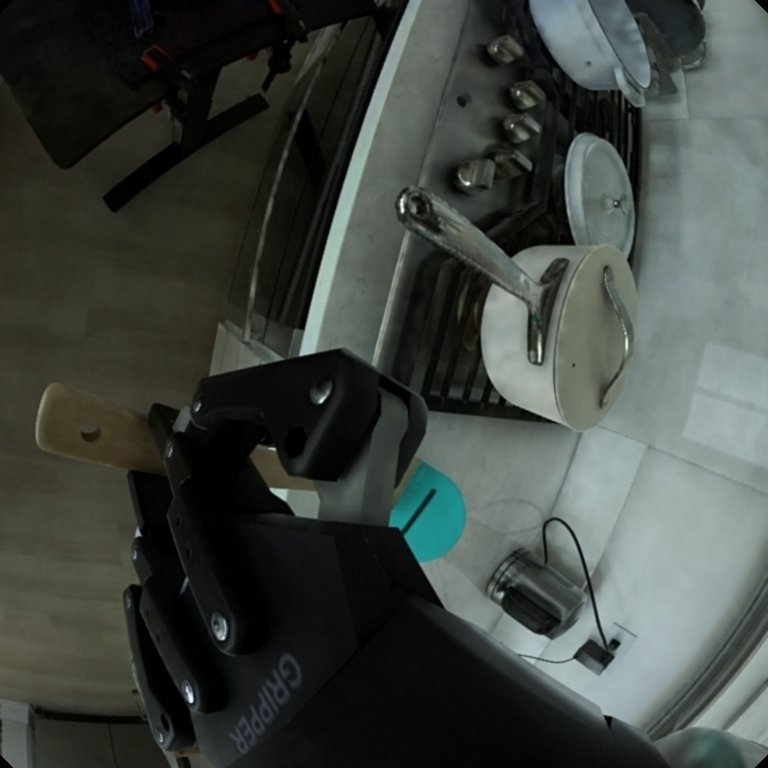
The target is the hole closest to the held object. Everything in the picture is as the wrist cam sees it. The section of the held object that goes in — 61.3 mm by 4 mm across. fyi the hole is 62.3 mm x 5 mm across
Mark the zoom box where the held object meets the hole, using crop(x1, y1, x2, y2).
crop(250, 380, 480, 610)
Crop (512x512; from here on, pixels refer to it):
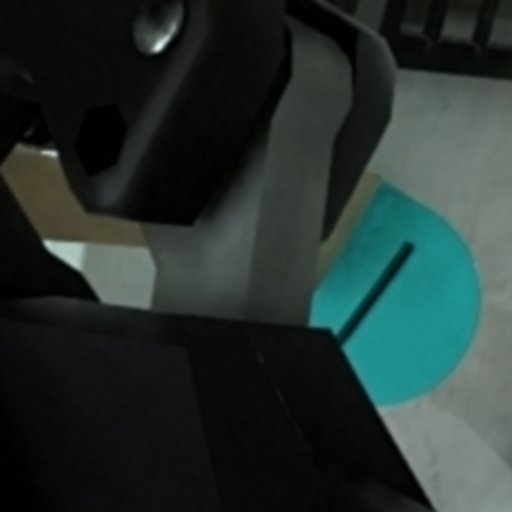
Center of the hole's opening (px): [369, 300]
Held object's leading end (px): [348, 235]
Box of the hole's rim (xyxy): [322, 239, 415, 359]
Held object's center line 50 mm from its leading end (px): [293, 229]
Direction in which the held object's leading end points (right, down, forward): [0.46, 0.28, 0.84]
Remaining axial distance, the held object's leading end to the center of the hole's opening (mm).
Can't tell exactly from nearly end-on: about 0 to 34 mm. A look from the side would help.
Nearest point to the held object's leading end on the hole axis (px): [365, 302]
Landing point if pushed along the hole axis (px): [352, 235]
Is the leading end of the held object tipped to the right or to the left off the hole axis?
Right
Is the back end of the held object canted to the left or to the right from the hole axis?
Left
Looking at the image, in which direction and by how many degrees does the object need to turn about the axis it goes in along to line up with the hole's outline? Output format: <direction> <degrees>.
clockwise 4
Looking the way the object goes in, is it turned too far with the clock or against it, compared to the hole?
Against it
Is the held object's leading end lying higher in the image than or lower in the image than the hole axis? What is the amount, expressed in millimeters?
Higher, 28.8 mm
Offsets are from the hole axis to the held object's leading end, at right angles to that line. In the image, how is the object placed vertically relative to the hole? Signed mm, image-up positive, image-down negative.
+28.8 mm
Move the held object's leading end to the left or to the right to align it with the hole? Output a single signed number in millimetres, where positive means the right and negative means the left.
+7.1
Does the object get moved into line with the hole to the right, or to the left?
right
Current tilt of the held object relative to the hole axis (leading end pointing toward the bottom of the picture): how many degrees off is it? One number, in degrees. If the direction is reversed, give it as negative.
+1
